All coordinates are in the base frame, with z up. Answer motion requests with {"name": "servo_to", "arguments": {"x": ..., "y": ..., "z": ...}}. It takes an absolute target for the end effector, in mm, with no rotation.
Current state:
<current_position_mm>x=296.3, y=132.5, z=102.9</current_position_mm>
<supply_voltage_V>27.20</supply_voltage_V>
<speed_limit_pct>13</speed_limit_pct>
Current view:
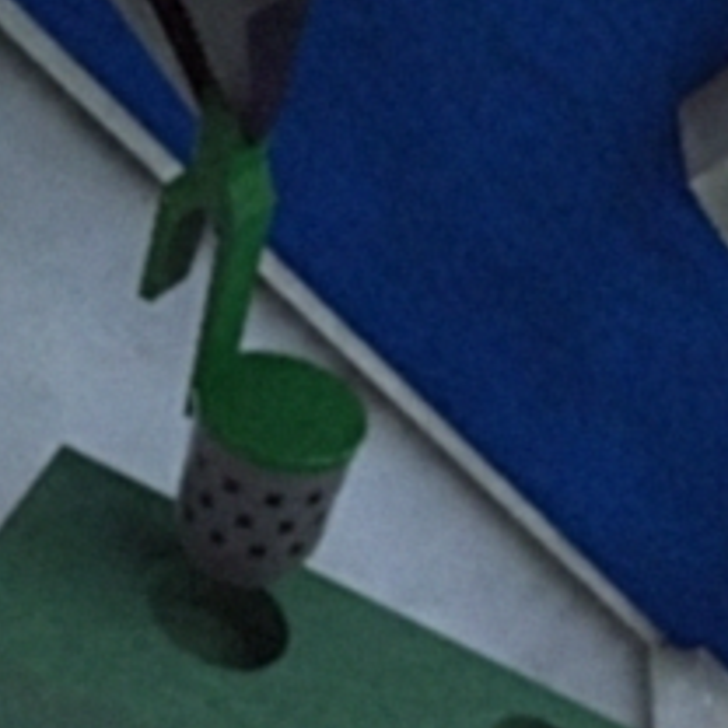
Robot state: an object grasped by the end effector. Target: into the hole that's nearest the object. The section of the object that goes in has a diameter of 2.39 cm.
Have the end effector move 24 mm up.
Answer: {"name": "servo_to", "arguments": {"x": 296.3, "y": 132.5, "z": 126.9}}
